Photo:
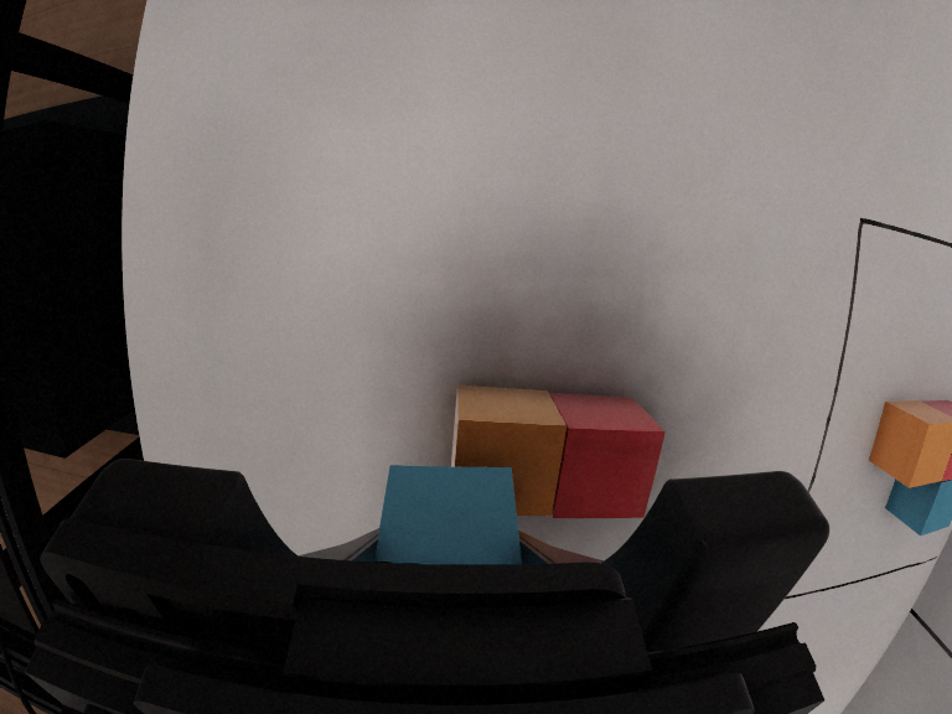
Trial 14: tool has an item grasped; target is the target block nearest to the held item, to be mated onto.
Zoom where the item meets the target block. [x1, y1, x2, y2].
[310, 300, 660, 650]
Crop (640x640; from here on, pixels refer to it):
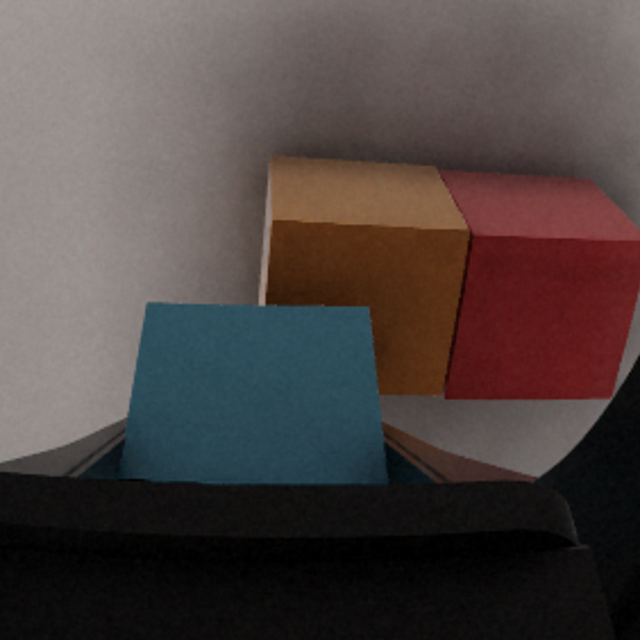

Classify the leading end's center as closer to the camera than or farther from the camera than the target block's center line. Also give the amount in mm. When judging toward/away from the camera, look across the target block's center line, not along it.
3.9 mm farther

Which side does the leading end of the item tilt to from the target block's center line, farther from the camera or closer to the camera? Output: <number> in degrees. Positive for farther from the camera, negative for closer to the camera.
-14

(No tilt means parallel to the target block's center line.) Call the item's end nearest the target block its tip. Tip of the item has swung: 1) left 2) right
2

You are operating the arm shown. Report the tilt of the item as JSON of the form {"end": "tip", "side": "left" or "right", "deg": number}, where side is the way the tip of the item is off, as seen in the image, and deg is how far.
{"end": "tip", "side": "right", "deg": 2}

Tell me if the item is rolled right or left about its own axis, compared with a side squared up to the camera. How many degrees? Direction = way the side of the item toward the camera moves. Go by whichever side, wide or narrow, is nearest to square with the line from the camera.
1° left

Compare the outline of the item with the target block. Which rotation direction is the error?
Counterclockwise

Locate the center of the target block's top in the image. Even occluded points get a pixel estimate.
(361, 314)

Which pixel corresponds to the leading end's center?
(257, 380)

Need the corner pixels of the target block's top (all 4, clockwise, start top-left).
(270, 217), (472, 229), (442, 397), (256, 390)

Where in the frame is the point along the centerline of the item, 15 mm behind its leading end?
(255, 440)

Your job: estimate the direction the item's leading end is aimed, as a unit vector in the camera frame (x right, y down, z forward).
[-0.02, -0.49, 0.87]

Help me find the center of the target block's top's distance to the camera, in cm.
18.7 cm

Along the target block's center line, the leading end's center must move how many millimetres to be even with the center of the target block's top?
15.3 mm

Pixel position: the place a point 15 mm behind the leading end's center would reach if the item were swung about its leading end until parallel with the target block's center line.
(257, 425)

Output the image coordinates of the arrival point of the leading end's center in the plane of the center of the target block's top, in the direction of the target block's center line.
(257, 340)

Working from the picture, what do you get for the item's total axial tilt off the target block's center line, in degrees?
14
